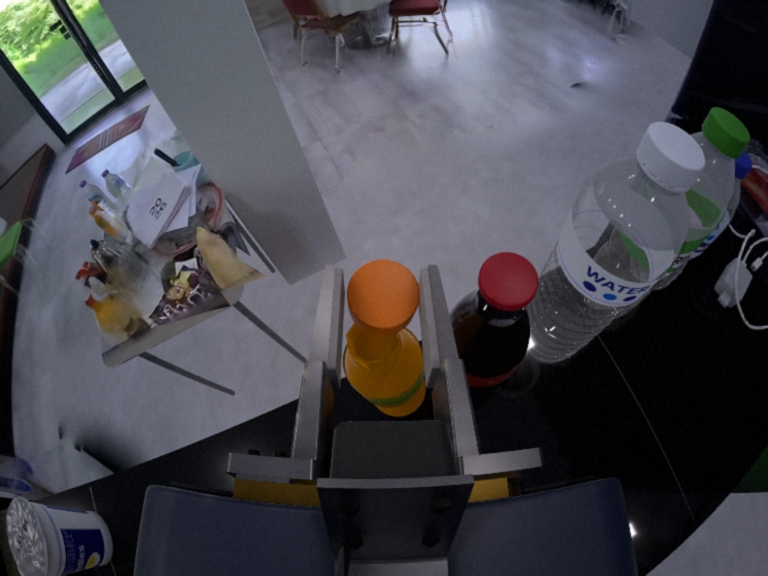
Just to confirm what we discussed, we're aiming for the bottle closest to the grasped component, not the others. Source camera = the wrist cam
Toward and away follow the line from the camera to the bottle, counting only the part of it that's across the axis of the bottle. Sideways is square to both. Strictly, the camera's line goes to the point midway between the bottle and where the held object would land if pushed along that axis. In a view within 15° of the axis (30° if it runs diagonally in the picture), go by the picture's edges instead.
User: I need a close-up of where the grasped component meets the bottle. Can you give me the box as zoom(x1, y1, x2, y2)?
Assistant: zoom(300, 200, 480, 380)
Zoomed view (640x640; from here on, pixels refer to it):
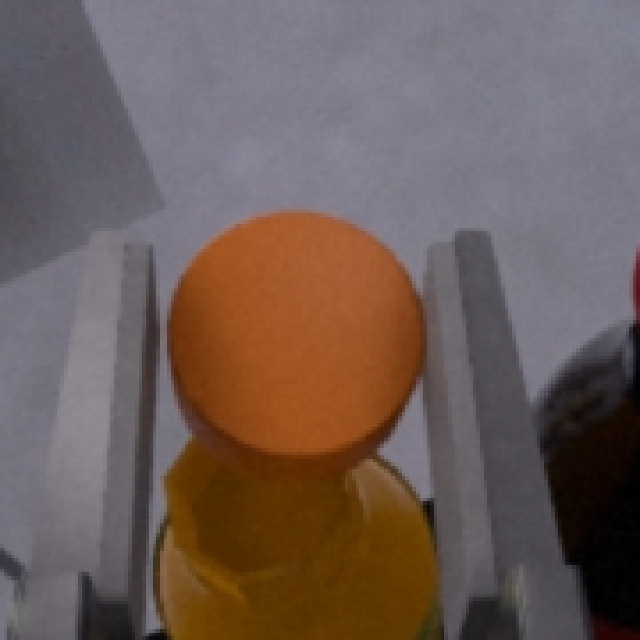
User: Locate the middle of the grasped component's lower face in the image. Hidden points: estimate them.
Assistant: (291, 367)
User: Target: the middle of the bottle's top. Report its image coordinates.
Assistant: (255, 492)
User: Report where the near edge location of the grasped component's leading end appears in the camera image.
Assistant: (335, 478)
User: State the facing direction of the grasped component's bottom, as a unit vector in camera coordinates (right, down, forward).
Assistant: [-0.04, 0.30, 0.95]
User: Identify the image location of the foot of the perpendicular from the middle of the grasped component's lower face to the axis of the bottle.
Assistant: (242, 465)
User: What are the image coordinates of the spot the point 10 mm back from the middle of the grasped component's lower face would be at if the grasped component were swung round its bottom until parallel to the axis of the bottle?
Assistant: (281, 335)
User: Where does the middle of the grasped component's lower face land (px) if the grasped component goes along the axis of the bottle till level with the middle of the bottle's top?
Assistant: (302, 399)
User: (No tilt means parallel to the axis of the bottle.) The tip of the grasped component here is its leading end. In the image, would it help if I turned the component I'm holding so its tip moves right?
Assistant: Yes
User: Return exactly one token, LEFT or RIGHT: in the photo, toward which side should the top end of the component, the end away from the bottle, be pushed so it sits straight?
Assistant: LEFT
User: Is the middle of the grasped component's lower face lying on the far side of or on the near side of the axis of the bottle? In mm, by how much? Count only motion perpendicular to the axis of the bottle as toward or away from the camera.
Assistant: Far side, 10.5 mm
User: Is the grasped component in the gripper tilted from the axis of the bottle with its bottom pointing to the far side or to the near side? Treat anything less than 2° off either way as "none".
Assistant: Far side
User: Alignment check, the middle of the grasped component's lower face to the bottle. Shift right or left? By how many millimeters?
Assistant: Left, 11.1 mm
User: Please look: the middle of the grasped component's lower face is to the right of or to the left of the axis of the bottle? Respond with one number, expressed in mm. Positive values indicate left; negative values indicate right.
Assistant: -11.1
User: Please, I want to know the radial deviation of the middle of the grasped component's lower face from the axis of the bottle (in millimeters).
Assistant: 15.3 mm
